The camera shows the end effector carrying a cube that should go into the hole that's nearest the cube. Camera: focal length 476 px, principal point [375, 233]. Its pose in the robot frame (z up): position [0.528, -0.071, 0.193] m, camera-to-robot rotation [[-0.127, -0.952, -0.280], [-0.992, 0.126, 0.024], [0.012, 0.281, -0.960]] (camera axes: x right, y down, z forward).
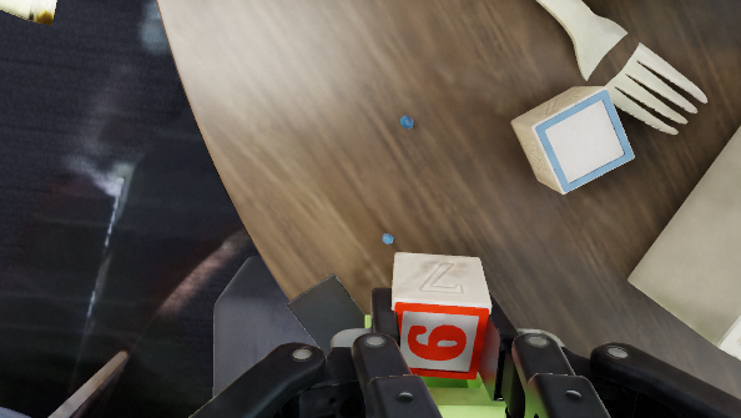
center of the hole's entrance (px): [429, 354]
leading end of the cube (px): [430, 348]
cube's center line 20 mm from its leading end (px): [435, 302]
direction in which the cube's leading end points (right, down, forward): [-0.04, 0.89, 0.46]
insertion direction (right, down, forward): [-0.03, 0.88, 0.47]
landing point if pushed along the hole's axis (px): [429, 353]
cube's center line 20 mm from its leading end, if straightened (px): [435, 302]
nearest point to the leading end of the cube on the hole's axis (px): [430, 349]
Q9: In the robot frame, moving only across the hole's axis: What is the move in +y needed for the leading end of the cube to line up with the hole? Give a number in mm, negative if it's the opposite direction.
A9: 0.1
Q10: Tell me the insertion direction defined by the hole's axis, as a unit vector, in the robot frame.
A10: [-0.97, 0.15, -0.20]
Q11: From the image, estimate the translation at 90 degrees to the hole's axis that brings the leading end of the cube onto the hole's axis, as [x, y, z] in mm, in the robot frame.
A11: [-0.1, 0.1, 0.6]
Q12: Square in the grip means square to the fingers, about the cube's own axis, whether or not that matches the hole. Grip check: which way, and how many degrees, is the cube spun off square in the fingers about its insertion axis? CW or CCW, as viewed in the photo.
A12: CW 6°
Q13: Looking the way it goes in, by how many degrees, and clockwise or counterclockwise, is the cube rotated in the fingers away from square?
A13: It's rotated 6° clockwise away from square.
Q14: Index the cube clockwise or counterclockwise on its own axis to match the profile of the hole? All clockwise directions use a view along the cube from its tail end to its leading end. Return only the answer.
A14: counterclockwise
